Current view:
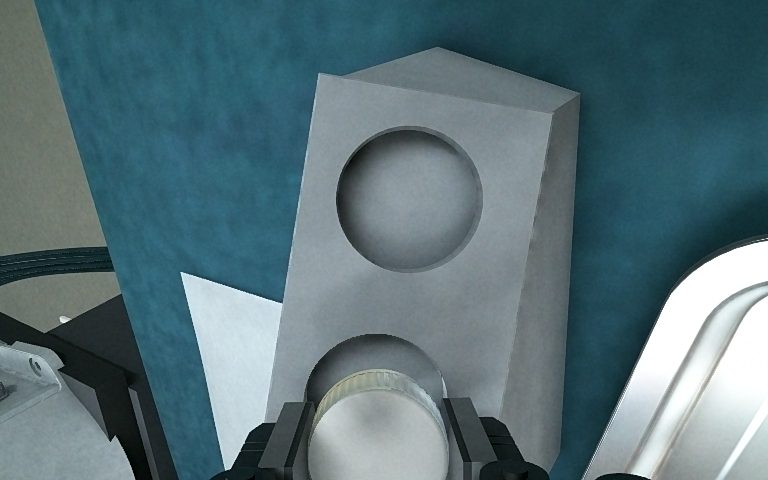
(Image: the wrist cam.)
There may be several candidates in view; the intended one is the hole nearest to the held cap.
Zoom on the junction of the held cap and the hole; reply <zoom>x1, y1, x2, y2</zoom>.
<zoom>230, 170, 540, 480</zoom>
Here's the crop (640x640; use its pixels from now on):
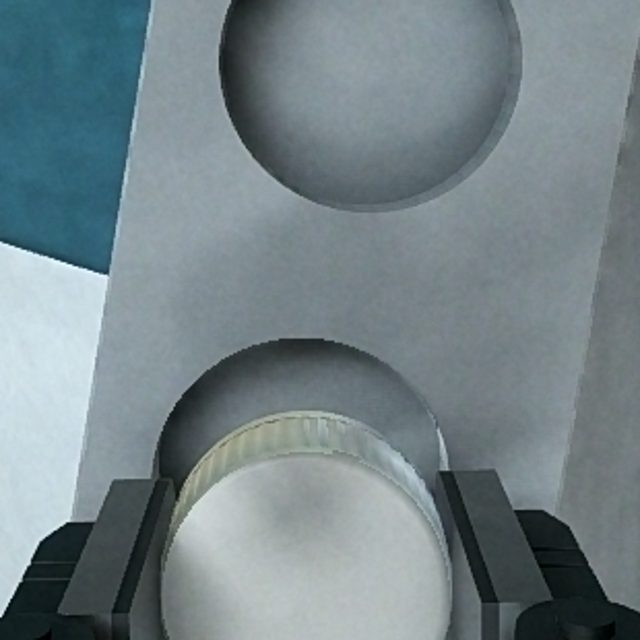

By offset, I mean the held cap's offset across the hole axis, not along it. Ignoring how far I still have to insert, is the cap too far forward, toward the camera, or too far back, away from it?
It's too far back.

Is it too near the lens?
No

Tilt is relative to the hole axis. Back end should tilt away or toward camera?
away

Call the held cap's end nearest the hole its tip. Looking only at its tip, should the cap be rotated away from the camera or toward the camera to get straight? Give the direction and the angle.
Toward the camera, 2°
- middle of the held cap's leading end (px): [305, 545]
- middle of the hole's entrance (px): [300, 485]
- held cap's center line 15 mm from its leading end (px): [306, 591]
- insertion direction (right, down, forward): [-0.02, -0.06, 1.00]
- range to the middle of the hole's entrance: 17.3 cm
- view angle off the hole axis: 18 degrees
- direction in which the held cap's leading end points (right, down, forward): [-0.01, -0.02, 1.00]
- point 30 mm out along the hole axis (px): [303, 577]
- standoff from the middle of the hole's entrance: 12.3 mm
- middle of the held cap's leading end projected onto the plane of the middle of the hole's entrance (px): [304, 510]
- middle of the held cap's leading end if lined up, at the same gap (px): [301, 518]
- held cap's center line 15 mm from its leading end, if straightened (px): [307, 596]
